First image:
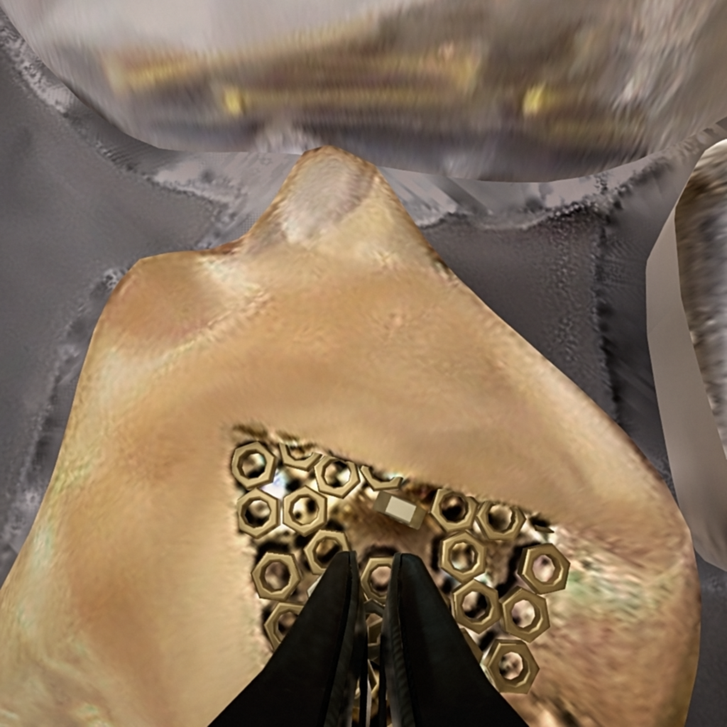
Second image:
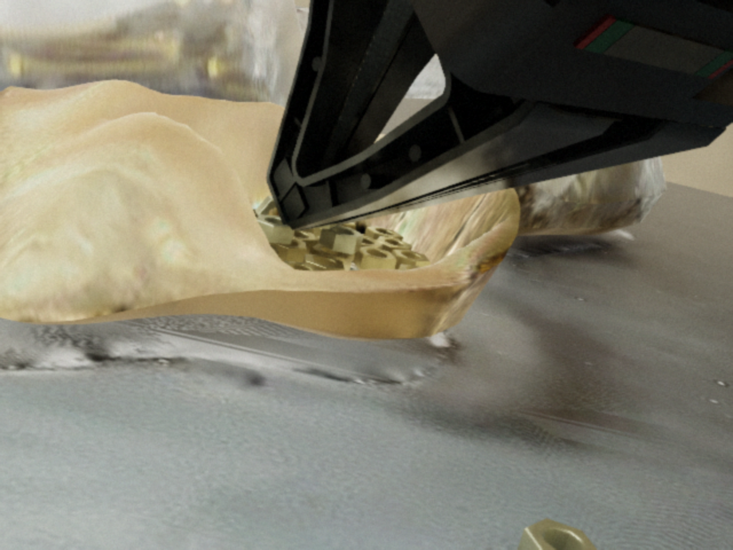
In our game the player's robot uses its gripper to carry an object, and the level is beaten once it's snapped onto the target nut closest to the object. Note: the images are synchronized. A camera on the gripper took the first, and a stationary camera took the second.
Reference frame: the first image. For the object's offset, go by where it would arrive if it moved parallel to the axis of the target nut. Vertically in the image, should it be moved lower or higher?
Lower

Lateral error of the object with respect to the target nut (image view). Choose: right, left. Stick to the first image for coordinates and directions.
Right

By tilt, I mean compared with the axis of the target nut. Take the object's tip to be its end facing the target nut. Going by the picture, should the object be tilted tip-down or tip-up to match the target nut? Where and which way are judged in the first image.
tip-up

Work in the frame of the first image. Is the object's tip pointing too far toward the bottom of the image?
Yes

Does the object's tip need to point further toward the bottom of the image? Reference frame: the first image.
No
